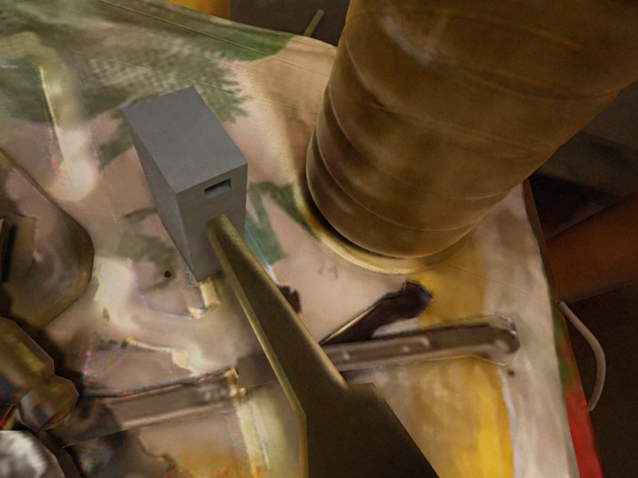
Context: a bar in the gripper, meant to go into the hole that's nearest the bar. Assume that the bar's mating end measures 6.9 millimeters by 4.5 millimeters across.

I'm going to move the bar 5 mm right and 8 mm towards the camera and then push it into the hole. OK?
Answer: No. That move goes the wrong way. Twist the bar 16° counterclockwise, as seen from its tail end. Shift the bar 5 mm right and 8 mm away from the camera. Then guide it straight in.

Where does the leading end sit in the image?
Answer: (213,221)

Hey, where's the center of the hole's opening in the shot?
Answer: (217,189)

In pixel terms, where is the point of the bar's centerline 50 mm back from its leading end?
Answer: (326,404)

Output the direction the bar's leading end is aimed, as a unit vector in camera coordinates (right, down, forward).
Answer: [-0.55, -0.79, 0.26]

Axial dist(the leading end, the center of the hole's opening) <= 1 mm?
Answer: no

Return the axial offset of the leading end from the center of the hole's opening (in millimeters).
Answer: 11 mm

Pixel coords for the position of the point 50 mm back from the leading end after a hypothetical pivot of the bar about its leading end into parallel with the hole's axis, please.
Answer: (331,401)

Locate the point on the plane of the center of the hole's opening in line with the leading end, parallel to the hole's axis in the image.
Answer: (191,187)

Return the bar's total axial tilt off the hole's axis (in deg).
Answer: 2°
